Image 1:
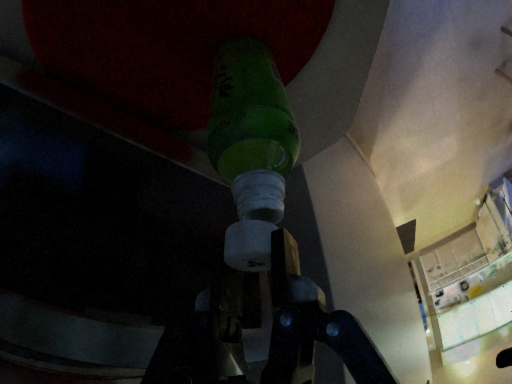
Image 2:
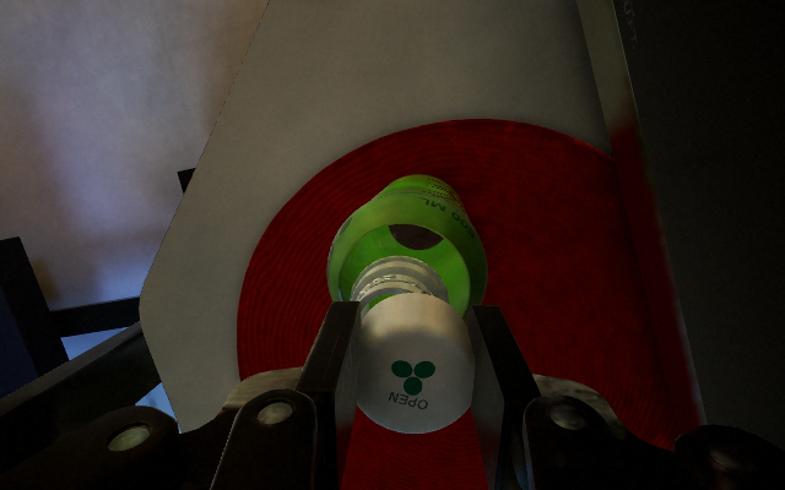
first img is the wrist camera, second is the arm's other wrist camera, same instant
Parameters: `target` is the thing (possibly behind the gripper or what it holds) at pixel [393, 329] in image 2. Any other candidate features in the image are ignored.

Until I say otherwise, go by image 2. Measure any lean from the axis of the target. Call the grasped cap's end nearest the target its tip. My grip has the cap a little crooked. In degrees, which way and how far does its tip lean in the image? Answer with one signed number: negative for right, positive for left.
4.1°

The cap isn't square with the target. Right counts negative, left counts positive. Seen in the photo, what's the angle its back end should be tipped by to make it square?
4.1°

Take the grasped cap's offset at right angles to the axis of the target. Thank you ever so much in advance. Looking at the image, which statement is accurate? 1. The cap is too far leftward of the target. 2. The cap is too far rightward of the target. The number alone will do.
2

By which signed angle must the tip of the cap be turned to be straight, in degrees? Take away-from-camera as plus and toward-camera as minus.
+5.0°
